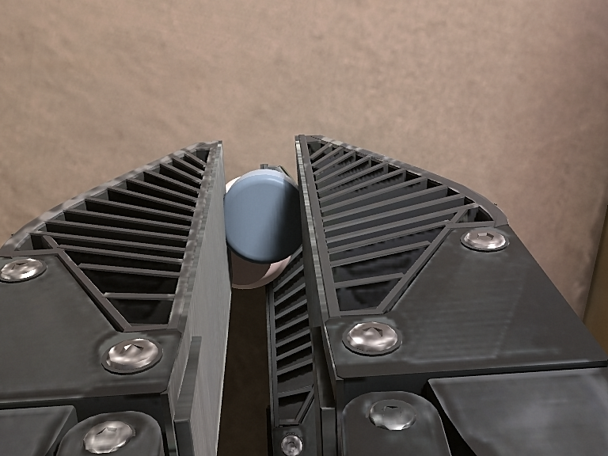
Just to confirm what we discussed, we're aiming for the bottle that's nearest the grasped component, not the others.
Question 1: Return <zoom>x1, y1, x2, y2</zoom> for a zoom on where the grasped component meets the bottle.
<zoom>140, 40, 420, 320</zoom>
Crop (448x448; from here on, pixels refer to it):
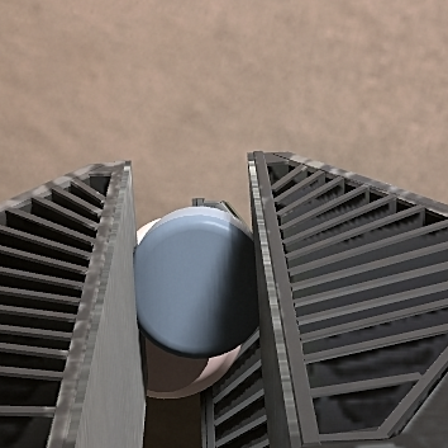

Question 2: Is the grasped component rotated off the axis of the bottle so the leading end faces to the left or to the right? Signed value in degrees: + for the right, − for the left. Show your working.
Leading end at (199, 271)
10 mm back along its center line: (198, 282)
If it were straight, that would be at (199, 282)
The difference has a component of 1.0 px to the left
At about 9.27 px/mm, that's 1.0 / 9.27 = 0.1 mm
Its rear end leans asin(0.1 / 10) = 1° that way, so its leading end points to the right
So: 1

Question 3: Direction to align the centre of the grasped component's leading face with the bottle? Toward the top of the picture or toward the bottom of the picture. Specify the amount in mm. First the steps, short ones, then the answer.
Leading end at (199, 271), bottle at (162, 345)
Gap along the axis ≈ 1.0 mm
Pushed straight on, it lands at (199, 270)
Its miss has a component of 74.9 px toward the top of the picture
Scale that way ≈ 8.41 px/mm
Offset = 74.9 / 8.41 = 8.9 mm
So: down, 8.9 mm

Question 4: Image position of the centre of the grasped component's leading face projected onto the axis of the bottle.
(162, 346)

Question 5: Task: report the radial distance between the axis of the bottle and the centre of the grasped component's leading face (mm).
9.9 mm
